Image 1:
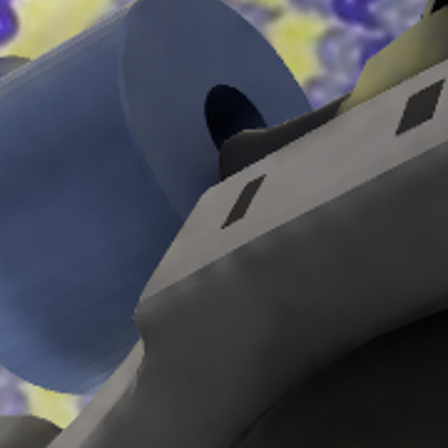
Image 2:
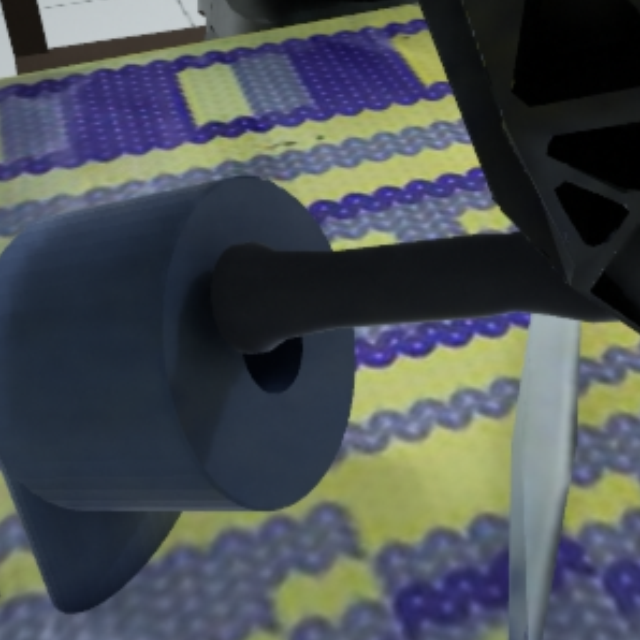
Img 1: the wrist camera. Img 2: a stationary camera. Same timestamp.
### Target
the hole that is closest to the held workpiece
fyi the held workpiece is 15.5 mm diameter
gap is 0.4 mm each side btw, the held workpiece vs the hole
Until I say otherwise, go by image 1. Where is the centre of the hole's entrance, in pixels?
(240, 132)
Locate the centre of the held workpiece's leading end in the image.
(250, 188)
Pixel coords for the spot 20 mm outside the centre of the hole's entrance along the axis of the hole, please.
(348, 74)
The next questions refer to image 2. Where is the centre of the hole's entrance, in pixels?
(273, 340)
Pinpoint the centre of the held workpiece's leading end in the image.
(240, 298)
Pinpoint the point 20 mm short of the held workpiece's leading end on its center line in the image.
(365, 286)
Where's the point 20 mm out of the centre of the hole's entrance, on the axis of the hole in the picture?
(388, 328)
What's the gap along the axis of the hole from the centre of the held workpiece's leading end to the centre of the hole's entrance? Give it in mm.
3 mm
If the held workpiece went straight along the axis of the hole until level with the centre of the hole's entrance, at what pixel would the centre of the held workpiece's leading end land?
(223, 300)
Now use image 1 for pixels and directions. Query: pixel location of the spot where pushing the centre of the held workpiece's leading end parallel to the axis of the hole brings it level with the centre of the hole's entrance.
(233, 197)
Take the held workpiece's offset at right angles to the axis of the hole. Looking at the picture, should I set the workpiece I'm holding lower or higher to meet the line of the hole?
higher
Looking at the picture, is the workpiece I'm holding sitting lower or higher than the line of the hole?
lower
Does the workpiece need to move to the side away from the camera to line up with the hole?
Yes
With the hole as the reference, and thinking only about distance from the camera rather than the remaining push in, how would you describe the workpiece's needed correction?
Further from the camera
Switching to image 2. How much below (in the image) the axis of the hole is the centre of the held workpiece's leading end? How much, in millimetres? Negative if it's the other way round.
-7
